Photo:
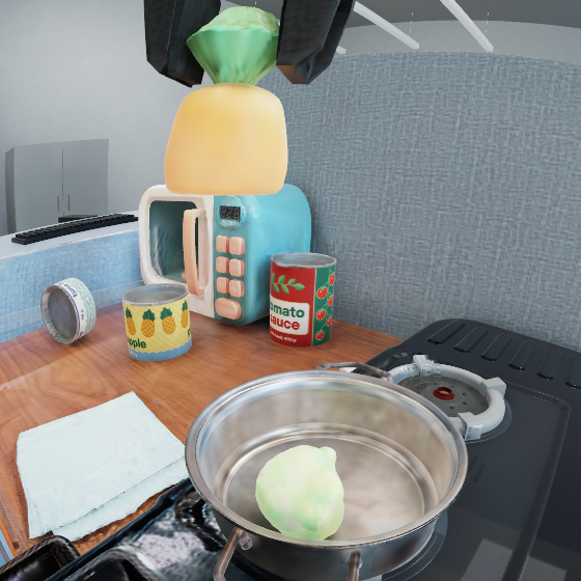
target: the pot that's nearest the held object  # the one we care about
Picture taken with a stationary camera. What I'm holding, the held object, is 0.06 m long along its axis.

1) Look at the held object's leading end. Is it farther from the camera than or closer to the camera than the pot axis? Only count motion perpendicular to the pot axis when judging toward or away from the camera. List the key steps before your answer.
Lower end at [223, 191], pot at [328, 435]
Gap along the axis ≈ 79.4 mm
Pushed straight in, it lands at [229, 408]
Its miss has a component of 29.4 px farther from the camera
Scale that way ≈ 1.54 px/mm
Offset = 29.4 / 1.54 = 19.1 mm
Final answer: Farther
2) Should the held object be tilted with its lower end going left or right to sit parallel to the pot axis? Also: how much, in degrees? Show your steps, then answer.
Lower end at [223, 191]
50 mm back along its center line: [241, 39]
If it were straight, that would be at [238, 40]
The difference has a component of 3.0 px right
At about 3.18 px/mm, that's 3.0 / 3.18 = 0.9 mm
Its top leans asin(0.9 / 50) = 1° that way, so its lower end points left
Final answer: Right, 1°
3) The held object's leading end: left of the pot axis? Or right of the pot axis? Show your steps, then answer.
Lower end at [223, 191], pot at [328, 435]
Gap along the axis ≈ 79.4 mm
Pushed straight in, it lands at [229, 408]
Its miss has a component of 97.5 px left
Scale that way ≈ 2.71 px/mm
Offset = 97.5 / 2.71 = 36.0 mm
Final answer: Left
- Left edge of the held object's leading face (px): [168, 191]
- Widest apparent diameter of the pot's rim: 270 px
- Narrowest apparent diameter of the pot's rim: 167 px
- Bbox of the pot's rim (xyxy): [192, 373, 461, 540]
